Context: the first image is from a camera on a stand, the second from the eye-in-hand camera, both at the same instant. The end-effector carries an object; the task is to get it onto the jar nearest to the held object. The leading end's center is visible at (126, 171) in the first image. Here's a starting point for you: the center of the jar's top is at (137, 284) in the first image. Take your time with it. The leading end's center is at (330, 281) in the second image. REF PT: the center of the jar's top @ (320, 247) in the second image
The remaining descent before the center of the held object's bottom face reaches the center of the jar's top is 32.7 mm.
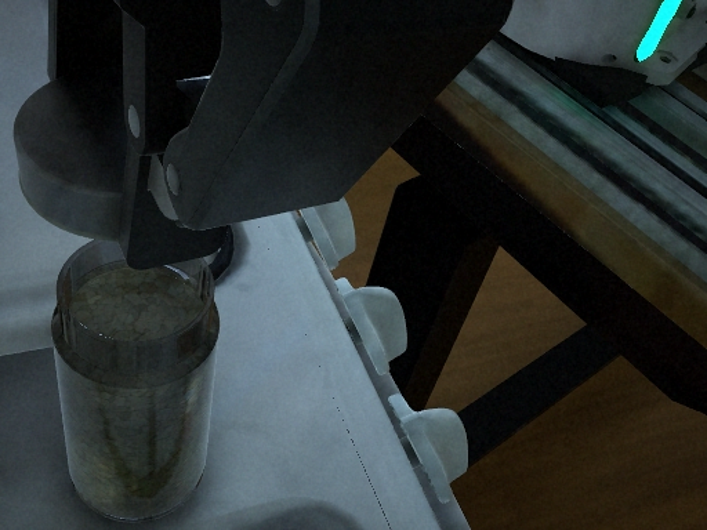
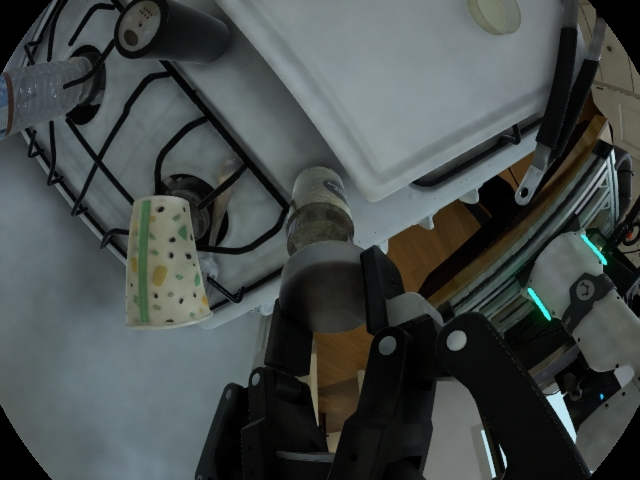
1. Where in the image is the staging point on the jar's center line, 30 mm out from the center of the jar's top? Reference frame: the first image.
(136, 197)
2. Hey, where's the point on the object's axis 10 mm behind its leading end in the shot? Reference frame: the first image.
(123, 136)
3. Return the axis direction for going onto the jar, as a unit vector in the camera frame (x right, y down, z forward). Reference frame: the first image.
[-0.18, 0.67, 0.72]
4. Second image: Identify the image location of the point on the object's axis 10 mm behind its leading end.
(331, 297)
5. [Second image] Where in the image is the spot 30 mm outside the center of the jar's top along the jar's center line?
(321, 284)
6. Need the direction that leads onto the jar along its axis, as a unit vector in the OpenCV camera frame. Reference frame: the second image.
[-0.01, -0.56, 0.83]
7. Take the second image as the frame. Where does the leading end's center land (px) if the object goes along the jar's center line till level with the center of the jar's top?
(327, 241)
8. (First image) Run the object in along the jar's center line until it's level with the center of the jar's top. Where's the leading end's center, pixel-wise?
(128, 268)
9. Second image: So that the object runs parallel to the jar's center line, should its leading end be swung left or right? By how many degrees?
0°
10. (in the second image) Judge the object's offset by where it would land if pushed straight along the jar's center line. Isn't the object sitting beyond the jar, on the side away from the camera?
No
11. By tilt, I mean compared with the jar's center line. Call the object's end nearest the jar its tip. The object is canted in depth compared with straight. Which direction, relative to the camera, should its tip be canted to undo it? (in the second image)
Toward the camera
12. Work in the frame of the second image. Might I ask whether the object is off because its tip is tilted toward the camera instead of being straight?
No
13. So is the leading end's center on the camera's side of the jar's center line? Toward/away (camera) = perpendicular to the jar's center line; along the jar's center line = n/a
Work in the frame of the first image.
no
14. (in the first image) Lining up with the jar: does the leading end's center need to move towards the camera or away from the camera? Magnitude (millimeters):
towards, 5.6 mm
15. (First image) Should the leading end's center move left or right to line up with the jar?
right
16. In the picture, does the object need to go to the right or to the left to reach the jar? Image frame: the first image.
It needs to go to the right.
